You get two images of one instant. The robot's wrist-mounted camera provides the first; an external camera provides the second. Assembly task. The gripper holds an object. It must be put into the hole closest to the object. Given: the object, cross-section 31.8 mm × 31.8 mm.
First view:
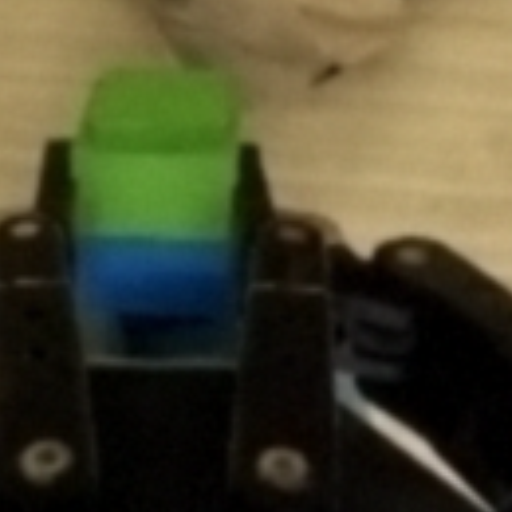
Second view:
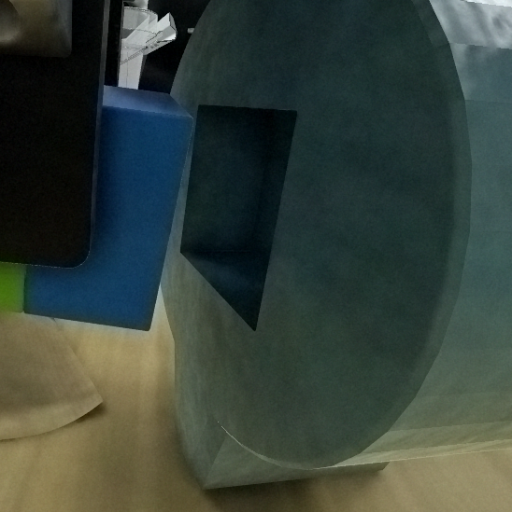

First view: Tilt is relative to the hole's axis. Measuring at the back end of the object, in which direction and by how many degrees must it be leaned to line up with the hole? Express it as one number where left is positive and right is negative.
+11°
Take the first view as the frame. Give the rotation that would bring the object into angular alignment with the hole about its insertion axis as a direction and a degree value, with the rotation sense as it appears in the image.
anticlockwise 7 deg
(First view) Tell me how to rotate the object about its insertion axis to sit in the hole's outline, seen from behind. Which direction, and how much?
Counterclockwise, 7 degrees
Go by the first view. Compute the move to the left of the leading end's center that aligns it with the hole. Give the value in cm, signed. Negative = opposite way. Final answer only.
-0.1
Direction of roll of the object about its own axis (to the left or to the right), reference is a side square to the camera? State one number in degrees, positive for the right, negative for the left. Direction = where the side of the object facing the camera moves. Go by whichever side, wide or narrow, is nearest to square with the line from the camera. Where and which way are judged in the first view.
-5
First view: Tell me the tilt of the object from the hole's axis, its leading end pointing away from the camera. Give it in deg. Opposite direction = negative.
5
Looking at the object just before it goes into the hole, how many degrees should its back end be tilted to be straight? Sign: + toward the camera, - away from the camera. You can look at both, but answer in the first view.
-5°
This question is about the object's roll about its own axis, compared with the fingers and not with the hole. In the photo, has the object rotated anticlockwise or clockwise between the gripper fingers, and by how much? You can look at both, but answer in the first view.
It has rotated 6° clockwise between the fingers.
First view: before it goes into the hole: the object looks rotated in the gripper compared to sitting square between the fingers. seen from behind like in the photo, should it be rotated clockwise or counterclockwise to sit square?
counterclockwise
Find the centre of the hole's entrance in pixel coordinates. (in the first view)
[175, 309]
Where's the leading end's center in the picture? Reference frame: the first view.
[162, 269]
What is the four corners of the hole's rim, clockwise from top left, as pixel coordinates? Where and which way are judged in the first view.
[108, 283], [237, 257], [252, 339], [103, 368]
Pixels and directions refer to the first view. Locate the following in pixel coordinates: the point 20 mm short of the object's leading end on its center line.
[161, 193]
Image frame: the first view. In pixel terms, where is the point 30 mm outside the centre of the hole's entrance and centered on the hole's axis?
[145, 197]
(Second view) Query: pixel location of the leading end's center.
[160, 197]
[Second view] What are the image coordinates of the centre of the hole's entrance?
[222, 200]
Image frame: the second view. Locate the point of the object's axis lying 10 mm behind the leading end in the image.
[102, 189]
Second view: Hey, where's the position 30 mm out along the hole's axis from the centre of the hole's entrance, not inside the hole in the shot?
[52, 196]
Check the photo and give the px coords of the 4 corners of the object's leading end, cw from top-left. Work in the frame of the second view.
[169, 93], [195, 118], [150, 333], [142, 239]
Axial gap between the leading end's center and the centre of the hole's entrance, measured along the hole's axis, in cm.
1.2 cm
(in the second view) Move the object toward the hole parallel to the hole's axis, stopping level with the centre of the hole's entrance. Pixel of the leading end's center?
[224, 199]
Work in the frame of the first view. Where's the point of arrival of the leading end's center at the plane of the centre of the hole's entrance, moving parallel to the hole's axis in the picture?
[173, 310]
